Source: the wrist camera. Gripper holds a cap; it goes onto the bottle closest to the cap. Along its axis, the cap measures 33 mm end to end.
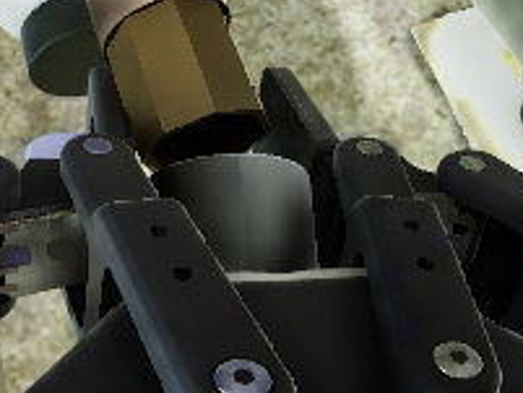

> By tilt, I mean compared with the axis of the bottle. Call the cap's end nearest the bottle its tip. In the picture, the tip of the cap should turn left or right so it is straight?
left
